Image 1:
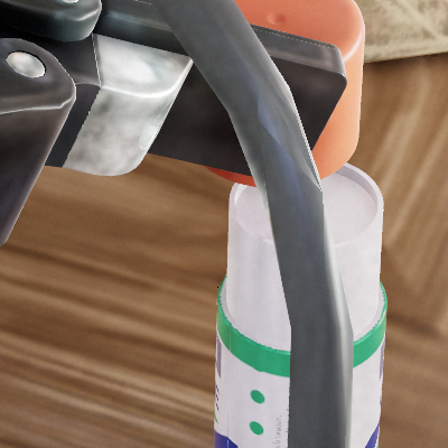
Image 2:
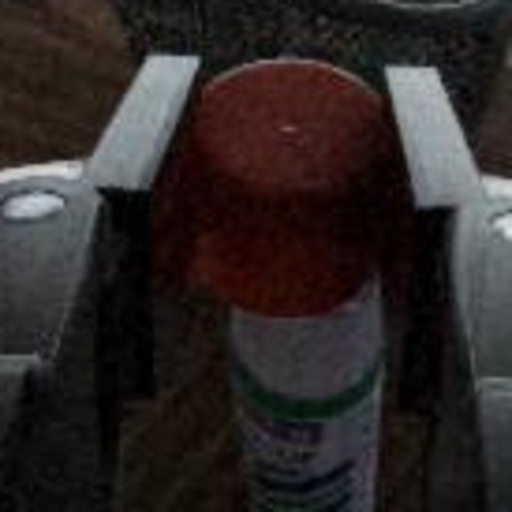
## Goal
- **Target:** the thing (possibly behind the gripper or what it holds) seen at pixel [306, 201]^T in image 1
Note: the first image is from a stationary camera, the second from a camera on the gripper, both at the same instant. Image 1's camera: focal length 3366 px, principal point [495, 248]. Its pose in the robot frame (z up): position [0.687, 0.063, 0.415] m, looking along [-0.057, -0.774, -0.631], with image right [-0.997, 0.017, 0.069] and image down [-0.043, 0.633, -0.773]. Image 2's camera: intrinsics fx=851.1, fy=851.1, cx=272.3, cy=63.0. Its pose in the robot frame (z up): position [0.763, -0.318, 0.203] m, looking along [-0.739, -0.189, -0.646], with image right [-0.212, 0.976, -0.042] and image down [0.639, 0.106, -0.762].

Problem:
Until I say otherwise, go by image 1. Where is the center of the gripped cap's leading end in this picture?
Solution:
[270, 131]
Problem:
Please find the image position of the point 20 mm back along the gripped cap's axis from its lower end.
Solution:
[275, 26]
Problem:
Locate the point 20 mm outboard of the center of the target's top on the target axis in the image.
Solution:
[311, 95]
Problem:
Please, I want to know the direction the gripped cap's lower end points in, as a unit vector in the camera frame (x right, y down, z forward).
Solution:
[-0.08, 0.73, 0.67]
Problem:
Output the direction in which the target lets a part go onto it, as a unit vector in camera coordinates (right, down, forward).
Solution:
[-0.07, 0.77, 0.63]
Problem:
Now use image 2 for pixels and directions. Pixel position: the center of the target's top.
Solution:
[303, 257]
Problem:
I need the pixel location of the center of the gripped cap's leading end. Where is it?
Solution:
[285, 235]
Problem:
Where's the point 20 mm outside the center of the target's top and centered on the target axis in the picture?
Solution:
[301, 166]
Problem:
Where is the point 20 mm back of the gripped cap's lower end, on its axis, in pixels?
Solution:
[290, 131]
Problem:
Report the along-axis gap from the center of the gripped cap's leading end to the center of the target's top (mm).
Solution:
12.2 mm
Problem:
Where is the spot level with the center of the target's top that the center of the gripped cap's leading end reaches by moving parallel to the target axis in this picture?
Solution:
[288, 288]
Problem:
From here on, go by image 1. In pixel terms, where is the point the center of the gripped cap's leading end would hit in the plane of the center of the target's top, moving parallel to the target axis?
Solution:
[268, 195]
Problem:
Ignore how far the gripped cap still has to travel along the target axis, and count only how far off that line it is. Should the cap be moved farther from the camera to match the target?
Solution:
No
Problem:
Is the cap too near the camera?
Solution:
No
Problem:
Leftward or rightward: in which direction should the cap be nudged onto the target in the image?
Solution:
Rightward
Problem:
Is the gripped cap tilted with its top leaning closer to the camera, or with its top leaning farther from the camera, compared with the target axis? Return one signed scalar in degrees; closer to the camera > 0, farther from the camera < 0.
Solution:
+3
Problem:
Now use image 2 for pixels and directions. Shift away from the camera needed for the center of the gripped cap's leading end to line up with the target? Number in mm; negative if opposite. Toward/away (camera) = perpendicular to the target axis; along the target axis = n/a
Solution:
+5.4
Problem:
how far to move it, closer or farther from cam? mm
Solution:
farther, 5.4 mm
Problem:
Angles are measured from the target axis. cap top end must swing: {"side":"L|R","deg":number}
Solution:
{"side":"L","deg":3}
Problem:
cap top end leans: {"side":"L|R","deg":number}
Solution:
{"side":"R","deg":3}
